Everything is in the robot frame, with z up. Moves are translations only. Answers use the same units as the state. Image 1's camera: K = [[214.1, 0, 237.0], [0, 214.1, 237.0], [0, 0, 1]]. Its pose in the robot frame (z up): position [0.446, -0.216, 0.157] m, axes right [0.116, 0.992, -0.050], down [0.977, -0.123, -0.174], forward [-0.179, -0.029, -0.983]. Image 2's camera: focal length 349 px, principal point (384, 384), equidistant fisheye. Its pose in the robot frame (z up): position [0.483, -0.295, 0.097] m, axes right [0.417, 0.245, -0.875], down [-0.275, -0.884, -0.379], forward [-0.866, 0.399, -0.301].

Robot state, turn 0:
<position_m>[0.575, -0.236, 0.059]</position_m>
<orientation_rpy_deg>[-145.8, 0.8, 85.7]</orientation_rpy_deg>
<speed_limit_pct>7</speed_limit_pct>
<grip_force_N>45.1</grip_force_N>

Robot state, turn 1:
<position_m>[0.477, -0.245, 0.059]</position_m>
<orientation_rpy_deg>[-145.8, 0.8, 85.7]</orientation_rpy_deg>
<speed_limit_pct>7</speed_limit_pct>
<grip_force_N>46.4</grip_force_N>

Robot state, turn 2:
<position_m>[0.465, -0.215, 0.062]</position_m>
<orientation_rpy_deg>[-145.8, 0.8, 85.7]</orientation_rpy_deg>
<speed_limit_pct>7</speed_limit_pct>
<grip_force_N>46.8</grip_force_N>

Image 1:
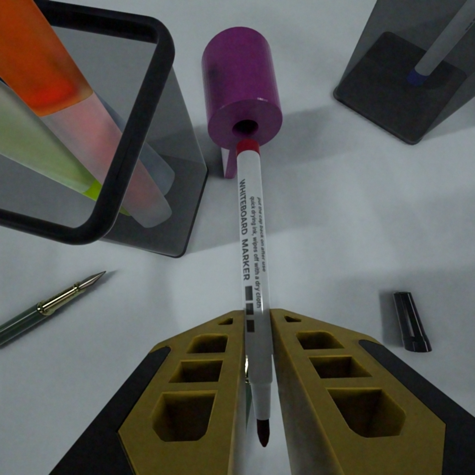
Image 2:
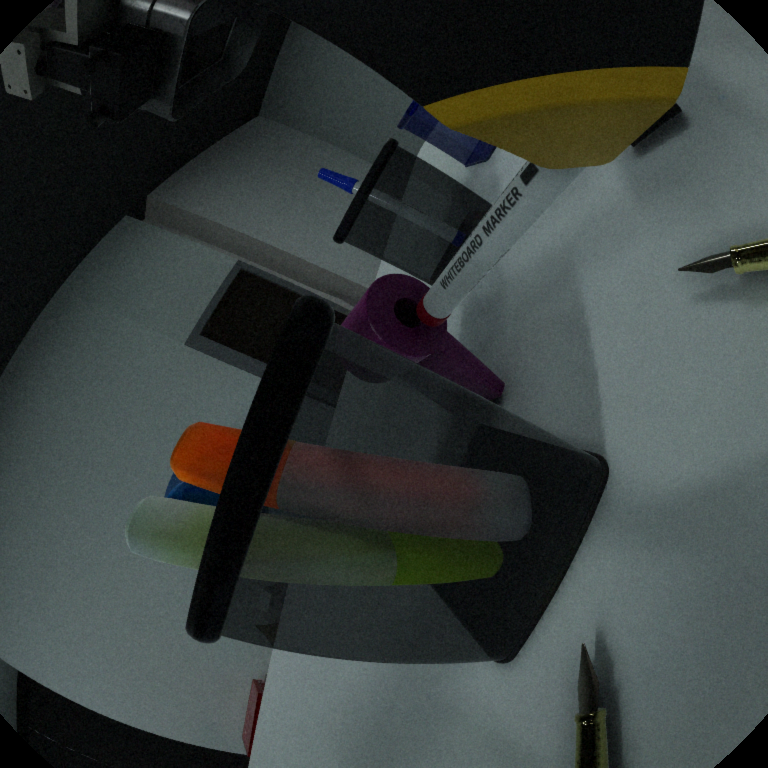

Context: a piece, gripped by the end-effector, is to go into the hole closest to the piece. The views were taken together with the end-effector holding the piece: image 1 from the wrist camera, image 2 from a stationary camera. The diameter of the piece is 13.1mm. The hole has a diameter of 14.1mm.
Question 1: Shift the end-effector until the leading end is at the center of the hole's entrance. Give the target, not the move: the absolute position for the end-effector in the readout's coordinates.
[0.459, -0.216, 0.069]
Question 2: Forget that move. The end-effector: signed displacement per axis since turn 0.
[-0.110, 0.021, 0.003]
